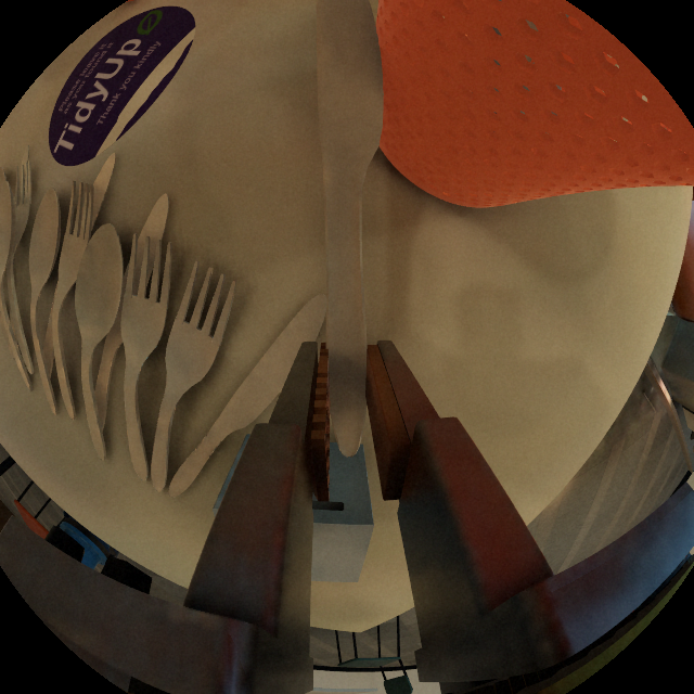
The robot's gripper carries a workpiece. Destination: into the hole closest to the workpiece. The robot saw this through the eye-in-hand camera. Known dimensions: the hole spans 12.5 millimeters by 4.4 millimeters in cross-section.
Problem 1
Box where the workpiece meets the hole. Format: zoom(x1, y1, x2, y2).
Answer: zoom(230, 380, 440, 590)
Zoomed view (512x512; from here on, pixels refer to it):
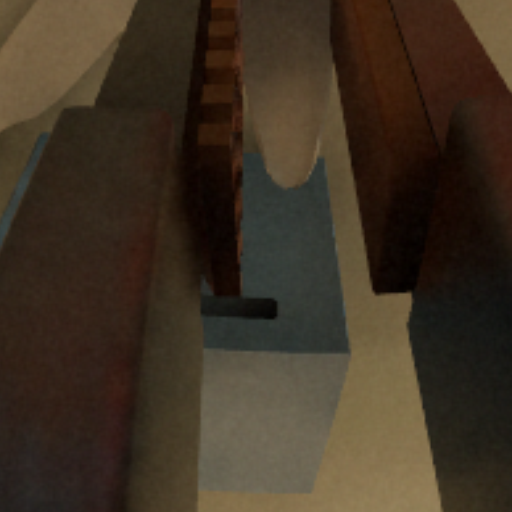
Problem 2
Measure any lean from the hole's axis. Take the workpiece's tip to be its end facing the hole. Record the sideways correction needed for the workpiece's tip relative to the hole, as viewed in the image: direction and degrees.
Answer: Left, 6.3°
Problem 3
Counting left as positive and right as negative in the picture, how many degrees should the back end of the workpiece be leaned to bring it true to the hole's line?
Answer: -6.3°
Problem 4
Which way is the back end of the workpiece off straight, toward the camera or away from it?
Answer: Toward the camera, by 7.0°.
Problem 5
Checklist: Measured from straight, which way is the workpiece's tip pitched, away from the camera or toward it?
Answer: The tip is pitched 7.0° away from the camera.
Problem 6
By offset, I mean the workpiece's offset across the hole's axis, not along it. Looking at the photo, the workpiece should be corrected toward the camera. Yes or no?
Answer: Yes
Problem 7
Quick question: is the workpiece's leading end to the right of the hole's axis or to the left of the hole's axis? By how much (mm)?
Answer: right, 5.8 mm
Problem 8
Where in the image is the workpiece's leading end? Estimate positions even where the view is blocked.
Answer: (290, 182)
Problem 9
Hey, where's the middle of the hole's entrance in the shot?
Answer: (235, 306)
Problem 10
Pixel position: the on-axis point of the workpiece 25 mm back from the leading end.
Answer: (286, 27)
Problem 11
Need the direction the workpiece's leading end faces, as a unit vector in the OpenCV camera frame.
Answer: [0.02, 0.92, 0.40]
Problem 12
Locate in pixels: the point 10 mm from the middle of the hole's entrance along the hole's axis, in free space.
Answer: (239, 262)
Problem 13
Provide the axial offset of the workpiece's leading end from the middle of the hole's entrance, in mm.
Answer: 23.2 mm
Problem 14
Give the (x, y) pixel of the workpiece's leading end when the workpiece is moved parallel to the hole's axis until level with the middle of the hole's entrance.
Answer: (275, 296)
